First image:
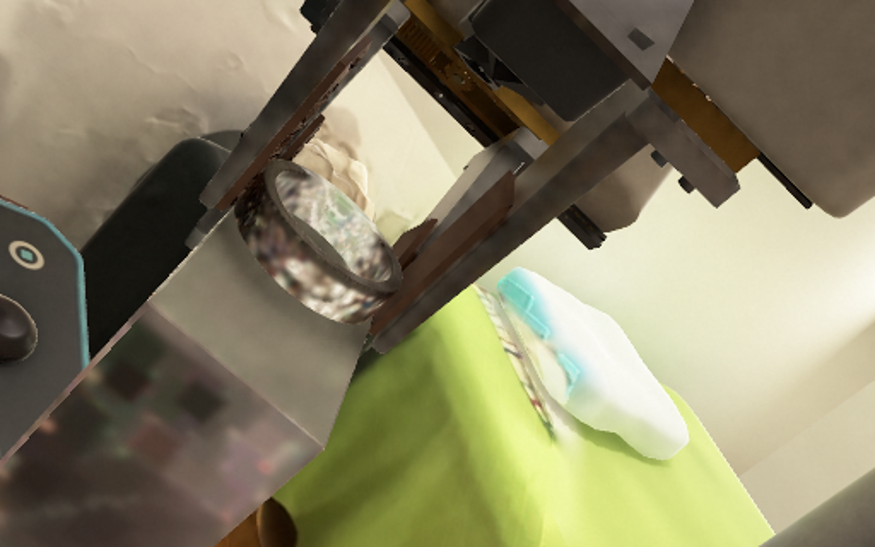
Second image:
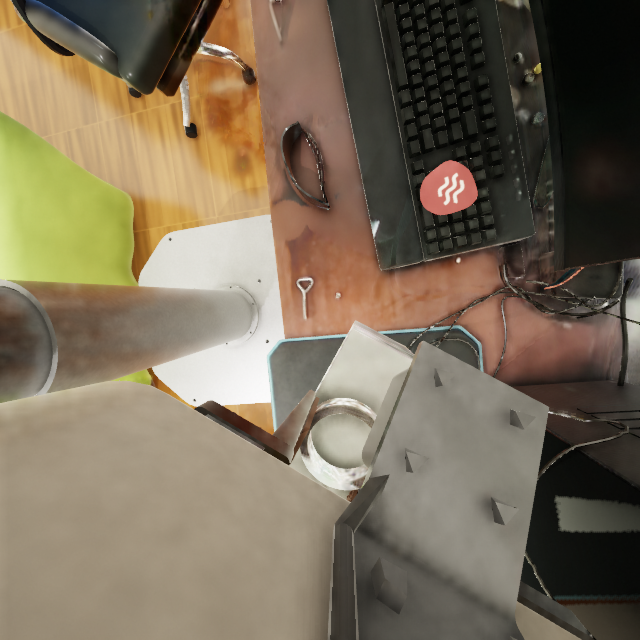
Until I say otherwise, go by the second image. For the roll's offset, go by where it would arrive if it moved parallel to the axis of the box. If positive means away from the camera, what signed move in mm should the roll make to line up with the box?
-6 mm

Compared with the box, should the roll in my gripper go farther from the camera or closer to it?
It should go closer to the camera.

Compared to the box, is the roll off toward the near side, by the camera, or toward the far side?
Toward the far side, 6 mm.
